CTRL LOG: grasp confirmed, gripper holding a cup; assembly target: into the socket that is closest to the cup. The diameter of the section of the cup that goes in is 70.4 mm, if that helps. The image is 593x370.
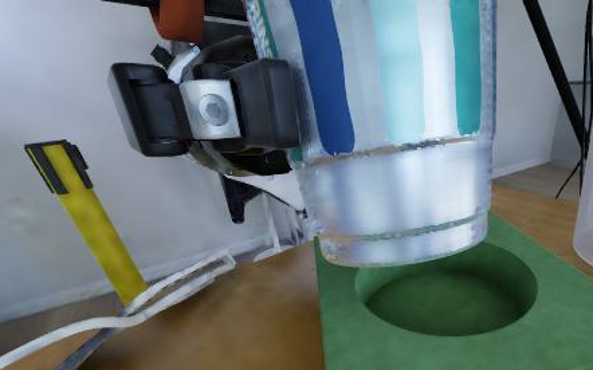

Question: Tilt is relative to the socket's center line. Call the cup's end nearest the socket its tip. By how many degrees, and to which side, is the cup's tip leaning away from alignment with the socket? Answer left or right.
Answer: 7 degrees, right
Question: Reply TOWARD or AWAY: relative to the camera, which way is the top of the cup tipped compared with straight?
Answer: AWAY
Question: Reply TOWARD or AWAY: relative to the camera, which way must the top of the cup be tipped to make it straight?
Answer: TOWARD
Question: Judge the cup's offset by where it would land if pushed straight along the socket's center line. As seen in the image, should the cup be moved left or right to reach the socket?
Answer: Right
